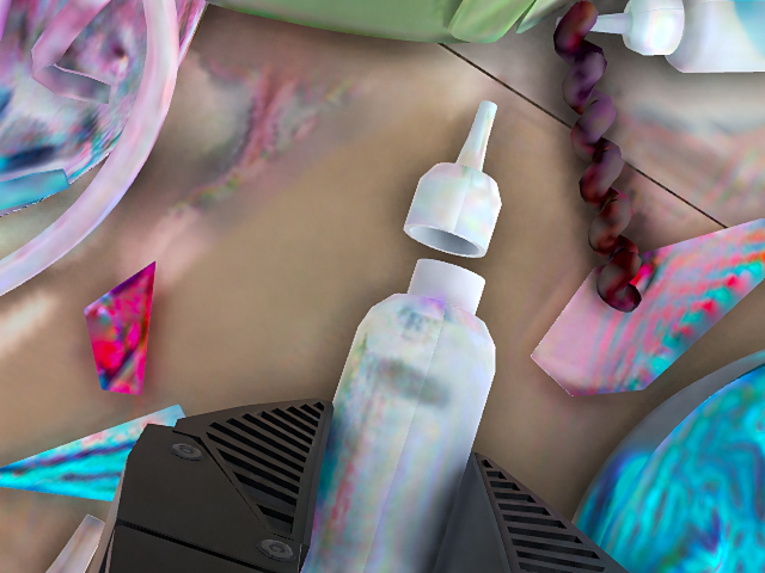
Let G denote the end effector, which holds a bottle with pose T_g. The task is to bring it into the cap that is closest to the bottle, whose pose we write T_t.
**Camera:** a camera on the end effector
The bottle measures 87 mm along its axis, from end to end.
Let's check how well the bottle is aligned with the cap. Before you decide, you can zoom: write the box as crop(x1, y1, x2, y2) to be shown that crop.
crop(330, 150, 680, 500)
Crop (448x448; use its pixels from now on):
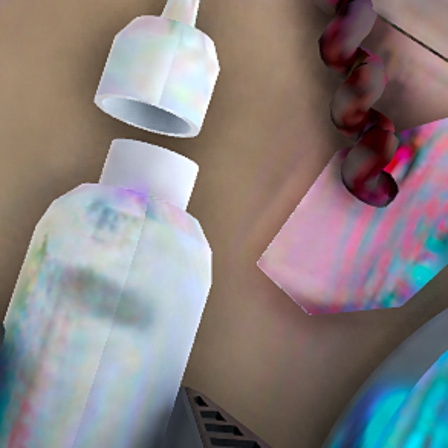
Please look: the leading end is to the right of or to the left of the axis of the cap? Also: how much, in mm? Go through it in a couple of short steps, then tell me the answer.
Leading end at (155, 155), cap at (146, 116)
Gap along the axis ≈ 8.0 mm
Pushed straight in, it lands at (169, 112)
Its miss has a component of 20.3 px right
Scale that way ≈ 5.71 px/mm
Offset = 20.3 / 5.71 = 3.6 mm
Final answer: 3.6 mm right
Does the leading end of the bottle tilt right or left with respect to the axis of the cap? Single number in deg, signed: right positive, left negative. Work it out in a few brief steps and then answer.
Leading end at (155, 155)
50 mm back along its center line: (63, 439)
If it were straight, that would be at (63, 440)
The difference has a component of 0.2 px right
At about 6.13 px/mm, that's 0.2 / 6.13 = 0.0 mm
Its back end leans asin(0.0 / 50) = 0° that way
Final answer: 0
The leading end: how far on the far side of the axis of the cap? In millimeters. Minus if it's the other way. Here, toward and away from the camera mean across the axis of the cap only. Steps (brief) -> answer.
Leading end at (155, 155), cap at (146, 116)
Gap along the axis ≈ 8.0 mm
Pushed straight in, it lands at (169, 112)
Its miss has a component of 10.8 px to the near side
Scale that way ≈ 1.46 px/mm
Offset = 10.8 / 1.46 = 7.4 mm
Final answer: -7.4
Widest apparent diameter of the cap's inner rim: 94 px
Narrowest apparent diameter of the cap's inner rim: 24 px
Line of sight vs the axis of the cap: 75°
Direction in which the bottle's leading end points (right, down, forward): [0.31, -0.94, 0.15]
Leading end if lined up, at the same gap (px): (133, 157)
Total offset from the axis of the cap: 8.2 mm
